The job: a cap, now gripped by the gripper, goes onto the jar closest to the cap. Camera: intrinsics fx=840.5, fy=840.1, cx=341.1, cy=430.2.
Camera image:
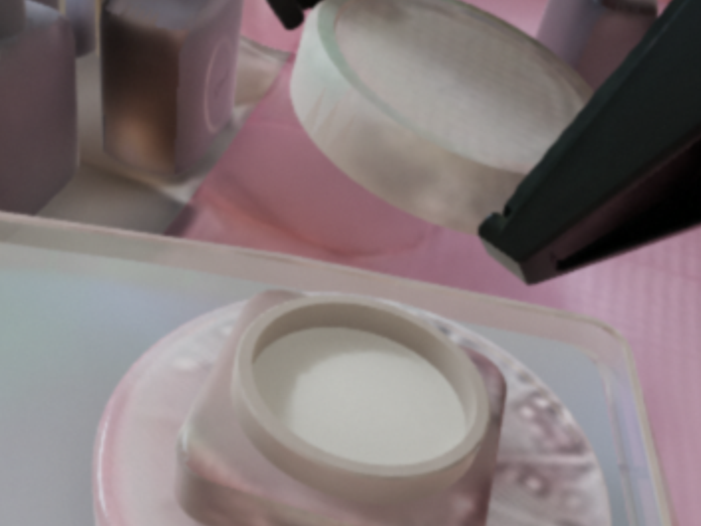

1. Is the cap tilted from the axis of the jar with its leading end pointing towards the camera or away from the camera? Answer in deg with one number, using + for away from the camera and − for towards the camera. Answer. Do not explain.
2.5
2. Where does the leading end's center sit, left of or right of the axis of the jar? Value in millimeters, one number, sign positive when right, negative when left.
0.6
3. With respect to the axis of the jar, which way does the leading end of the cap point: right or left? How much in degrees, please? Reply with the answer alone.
Left, 7.9 deg
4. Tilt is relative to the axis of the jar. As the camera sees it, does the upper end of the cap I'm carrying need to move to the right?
No
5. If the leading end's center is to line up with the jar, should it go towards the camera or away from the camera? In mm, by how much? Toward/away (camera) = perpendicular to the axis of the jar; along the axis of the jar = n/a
Towards, 17.9 mm
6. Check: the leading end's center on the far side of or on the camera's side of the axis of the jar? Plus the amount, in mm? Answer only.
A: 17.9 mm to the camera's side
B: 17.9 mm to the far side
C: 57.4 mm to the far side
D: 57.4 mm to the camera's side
B
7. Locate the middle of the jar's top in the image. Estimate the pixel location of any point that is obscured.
(363, 376)
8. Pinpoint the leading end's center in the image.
(440, 132)
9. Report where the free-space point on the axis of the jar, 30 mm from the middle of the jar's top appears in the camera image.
(446, 86)
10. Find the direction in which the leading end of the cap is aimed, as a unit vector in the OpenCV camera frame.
[-0.30, 0.59, 0.75]
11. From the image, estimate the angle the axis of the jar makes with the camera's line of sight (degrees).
47.2 deg
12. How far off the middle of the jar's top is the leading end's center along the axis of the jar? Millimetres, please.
17.6 mm
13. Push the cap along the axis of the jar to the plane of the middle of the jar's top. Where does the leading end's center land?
(399, 275)
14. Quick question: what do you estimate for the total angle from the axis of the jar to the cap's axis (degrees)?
8.3 deg
